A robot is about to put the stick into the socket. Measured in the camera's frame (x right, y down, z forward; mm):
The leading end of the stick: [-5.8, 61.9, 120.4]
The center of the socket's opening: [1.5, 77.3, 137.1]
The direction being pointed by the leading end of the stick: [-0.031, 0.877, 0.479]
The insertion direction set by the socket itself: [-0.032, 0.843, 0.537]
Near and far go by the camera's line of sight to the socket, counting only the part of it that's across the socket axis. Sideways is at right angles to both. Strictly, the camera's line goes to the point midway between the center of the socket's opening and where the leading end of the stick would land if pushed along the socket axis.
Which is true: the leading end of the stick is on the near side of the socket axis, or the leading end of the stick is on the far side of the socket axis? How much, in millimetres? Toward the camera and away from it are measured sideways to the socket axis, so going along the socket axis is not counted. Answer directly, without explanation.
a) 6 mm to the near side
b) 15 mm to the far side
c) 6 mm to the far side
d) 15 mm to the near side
a
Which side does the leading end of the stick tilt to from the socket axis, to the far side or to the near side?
near side
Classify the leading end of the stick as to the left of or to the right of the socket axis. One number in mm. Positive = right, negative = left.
-8
